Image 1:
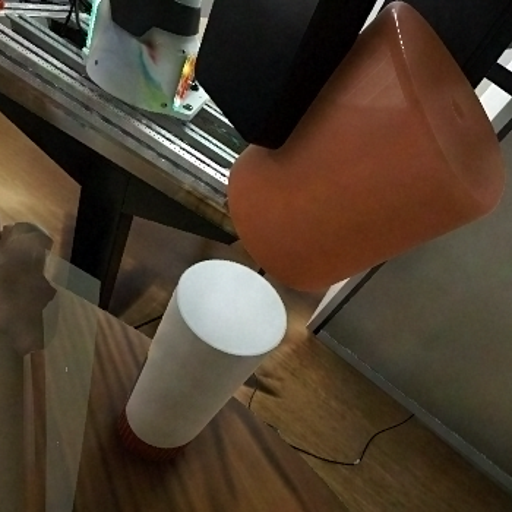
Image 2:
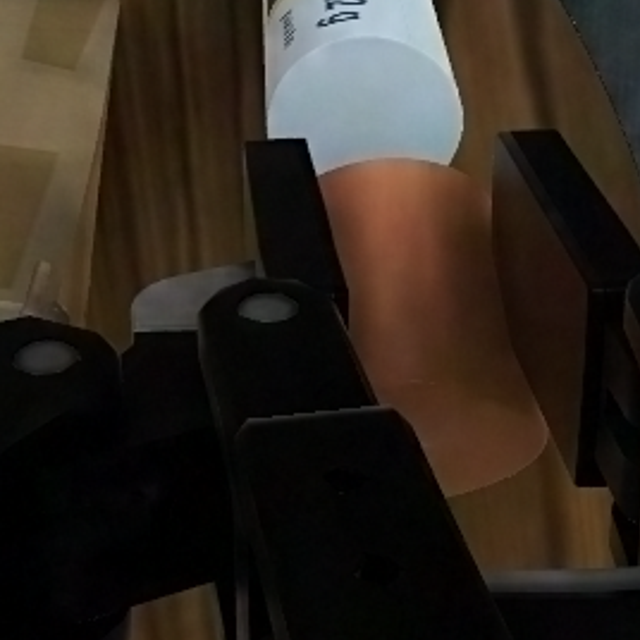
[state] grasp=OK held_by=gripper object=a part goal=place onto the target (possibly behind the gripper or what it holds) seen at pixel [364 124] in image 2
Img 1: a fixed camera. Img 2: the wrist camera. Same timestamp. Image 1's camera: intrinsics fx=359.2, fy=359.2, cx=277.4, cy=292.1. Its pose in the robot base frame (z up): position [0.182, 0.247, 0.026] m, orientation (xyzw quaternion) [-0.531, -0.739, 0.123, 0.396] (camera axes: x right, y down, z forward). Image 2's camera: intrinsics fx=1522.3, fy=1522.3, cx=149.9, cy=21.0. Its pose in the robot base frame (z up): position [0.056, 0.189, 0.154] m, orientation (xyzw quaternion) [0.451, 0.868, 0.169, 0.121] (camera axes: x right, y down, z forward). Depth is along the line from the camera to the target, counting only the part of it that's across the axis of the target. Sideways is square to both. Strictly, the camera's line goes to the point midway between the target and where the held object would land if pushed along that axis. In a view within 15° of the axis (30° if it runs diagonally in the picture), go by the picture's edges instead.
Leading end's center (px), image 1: (292, 217)
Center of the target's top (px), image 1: (235, 303)
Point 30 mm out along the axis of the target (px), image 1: (300, 202)
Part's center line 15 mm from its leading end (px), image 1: (359, 174)
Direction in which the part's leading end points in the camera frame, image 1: [-0.63, 0.28, 0.72]
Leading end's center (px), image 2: (380, 229)
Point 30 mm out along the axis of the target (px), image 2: (382, 241)
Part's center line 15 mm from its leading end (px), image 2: (397, 334)
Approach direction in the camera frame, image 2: [0.06, -0.40, 0.91]
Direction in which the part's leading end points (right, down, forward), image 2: [-0.03, -0.71, 0.71]
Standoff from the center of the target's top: 26.7 mm
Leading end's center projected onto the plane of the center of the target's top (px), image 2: (364, 127)
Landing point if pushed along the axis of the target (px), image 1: (236, 304)
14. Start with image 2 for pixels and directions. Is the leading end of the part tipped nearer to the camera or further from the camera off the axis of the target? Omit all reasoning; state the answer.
Nearer
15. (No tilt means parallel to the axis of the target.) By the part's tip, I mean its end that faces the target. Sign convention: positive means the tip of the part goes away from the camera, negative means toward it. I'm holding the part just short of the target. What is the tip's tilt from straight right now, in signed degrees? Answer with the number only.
-22
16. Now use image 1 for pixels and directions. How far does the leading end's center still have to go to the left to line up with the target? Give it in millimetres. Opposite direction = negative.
0.3
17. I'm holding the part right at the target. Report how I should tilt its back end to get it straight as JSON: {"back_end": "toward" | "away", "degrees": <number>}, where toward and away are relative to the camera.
{"back_end": "away", "degrees": 11}
